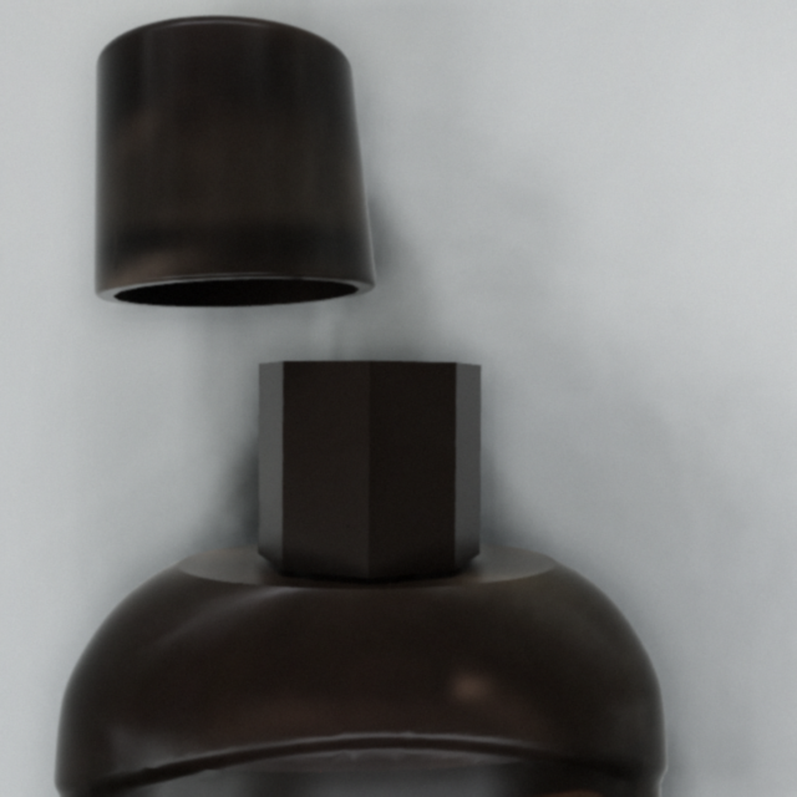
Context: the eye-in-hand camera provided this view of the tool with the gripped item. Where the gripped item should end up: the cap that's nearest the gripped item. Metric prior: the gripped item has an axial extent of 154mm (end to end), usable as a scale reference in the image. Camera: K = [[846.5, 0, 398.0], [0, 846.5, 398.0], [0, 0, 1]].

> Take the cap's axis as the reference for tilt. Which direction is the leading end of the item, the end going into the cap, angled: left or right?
right

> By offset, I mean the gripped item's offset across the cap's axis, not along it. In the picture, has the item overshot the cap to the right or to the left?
It has overshot to the right.

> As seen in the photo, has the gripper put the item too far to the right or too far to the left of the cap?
It has put it too far to the right.

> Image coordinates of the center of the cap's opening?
(239, 293)

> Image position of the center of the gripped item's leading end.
(370, 363)

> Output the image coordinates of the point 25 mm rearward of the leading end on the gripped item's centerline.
(368, 574)

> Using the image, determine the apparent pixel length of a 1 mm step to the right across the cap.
8.8

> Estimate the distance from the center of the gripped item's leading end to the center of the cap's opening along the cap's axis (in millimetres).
8.7

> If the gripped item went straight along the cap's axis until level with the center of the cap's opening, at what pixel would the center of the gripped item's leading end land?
(367, 289)
